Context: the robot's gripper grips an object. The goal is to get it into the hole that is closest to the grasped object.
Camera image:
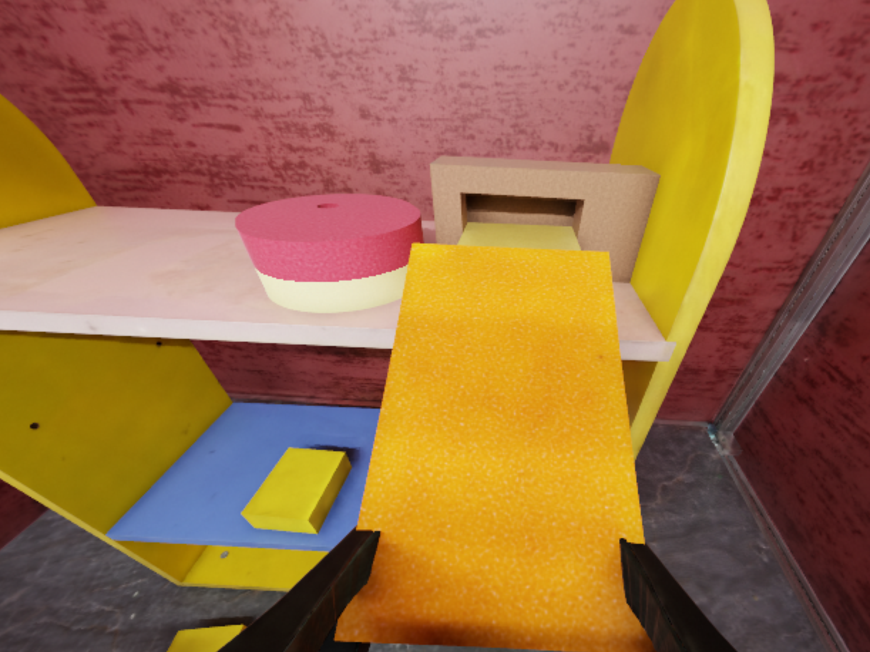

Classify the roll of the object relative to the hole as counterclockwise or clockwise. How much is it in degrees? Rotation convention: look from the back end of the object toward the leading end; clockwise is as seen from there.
counterclockwise, 0.7°
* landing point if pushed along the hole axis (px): (511, 212)

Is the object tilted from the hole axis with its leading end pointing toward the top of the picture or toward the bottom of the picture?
up
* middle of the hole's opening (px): (521, 216)
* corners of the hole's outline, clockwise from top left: (460, 192), (584, 198), (577, 239), (462, 233)
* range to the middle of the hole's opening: 21.8 cm
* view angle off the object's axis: 47.0°
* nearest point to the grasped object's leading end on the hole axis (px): (524, 274)
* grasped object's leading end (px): (509, 268)

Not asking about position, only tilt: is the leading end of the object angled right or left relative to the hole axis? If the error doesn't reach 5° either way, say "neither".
neither

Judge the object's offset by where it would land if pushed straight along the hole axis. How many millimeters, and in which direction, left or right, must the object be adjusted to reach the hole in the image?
5.6 mm, right

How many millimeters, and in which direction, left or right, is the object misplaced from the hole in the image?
5.6 mm, left

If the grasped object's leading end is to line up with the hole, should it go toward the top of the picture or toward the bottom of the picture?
down

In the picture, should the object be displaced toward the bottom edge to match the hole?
Yes

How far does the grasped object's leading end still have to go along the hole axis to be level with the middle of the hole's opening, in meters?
Can't tell exactly when looking along the axis: roughly 0.0800 to 0.1030 m. A look from the side would settle it.
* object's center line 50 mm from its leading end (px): (504, 388)
